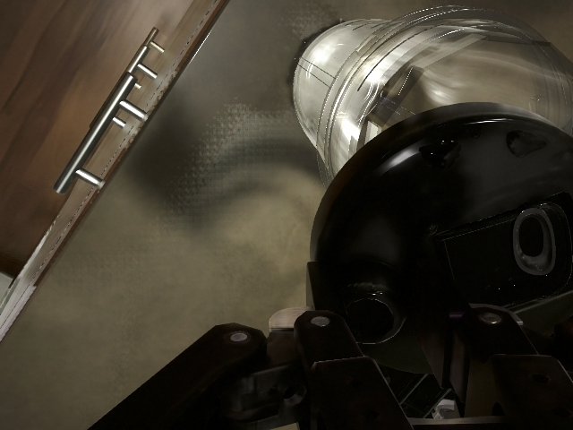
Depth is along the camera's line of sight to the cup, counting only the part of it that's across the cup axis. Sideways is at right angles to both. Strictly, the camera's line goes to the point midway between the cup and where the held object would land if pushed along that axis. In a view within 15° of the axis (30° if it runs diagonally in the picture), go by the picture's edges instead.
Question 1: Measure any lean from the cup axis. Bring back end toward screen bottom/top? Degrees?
Toward screen top, 7°
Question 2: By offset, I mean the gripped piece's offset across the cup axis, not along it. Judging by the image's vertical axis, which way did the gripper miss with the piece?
Down
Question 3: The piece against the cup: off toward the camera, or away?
toward the camera
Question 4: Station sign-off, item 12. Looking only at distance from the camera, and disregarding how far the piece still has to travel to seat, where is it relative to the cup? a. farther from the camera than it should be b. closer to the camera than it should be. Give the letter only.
b
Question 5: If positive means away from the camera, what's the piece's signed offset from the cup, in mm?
-2 mm
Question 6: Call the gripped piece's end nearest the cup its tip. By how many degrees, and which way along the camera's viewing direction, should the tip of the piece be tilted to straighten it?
2° toward the camera
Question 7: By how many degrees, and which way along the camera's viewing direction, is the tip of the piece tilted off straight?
2° away from the camera
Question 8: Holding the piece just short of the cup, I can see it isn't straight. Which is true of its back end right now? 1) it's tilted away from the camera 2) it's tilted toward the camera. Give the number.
2
